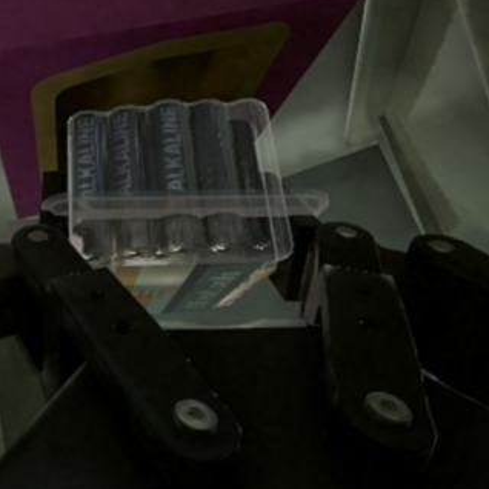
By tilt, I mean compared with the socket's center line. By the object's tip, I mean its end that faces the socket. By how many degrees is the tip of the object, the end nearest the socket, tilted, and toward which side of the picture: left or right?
11° to the right
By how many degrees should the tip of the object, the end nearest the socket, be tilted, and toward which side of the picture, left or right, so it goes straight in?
11° to the left
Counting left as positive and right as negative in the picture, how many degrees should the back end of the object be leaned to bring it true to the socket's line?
-11°
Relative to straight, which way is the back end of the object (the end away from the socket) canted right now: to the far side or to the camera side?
Camera side
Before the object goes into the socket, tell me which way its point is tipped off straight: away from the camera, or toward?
Away
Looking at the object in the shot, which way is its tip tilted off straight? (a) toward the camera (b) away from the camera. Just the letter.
b
